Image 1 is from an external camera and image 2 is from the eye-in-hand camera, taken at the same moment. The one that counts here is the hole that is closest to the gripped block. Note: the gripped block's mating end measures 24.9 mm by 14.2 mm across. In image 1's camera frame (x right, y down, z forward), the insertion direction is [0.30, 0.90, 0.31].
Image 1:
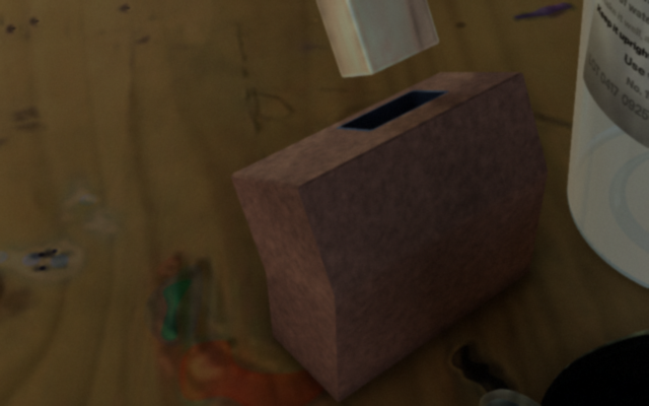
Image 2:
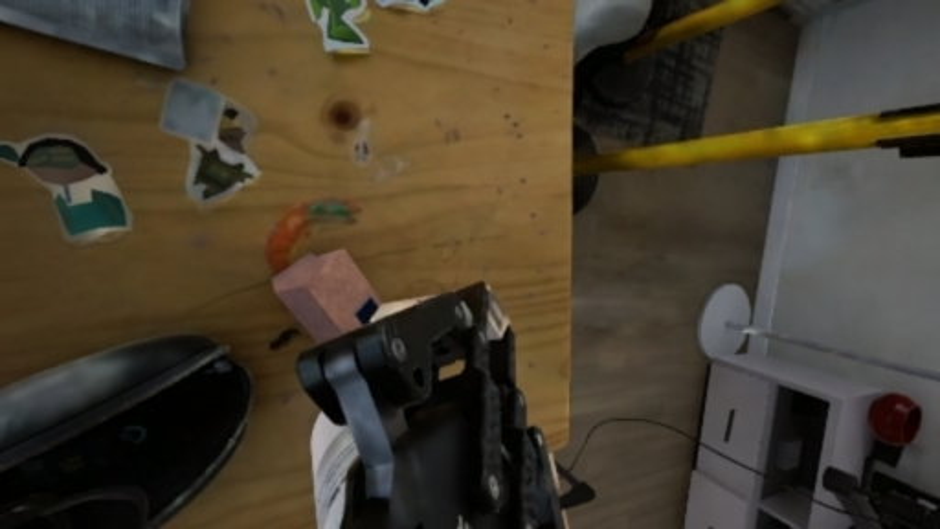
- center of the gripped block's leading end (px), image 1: [391, 60]
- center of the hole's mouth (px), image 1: [392, 109]
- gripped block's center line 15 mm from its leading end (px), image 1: [373, 7]
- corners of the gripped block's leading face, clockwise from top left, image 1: [340, 78], [408, 47], [441, 42], [372, 75]
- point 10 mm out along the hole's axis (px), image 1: [382, 75]
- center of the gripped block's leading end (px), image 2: [387, 327]
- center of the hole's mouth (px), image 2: [375, 322]
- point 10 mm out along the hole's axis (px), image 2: [386, 320]
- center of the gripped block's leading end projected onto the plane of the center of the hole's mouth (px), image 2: [371, 328]
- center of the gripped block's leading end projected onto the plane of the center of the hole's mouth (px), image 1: [405, 109]
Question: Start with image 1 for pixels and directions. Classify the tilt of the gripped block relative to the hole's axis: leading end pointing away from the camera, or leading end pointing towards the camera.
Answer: towards
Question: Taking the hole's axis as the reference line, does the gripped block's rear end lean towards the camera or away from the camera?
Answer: away
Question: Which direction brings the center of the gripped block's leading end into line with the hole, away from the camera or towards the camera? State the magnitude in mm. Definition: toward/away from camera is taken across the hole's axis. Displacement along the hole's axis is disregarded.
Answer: away, 3.6 mm
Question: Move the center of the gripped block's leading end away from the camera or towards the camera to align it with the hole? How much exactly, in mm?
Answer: away, 3.6 mm
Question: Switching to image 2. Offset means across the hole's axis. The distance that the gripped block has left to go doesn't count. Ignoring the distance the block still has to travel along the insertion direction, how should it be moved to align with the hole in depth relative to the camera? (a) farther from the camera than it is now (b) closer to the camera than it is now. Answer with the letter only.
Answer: a
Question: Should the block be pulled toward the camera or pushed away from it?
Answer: pushed
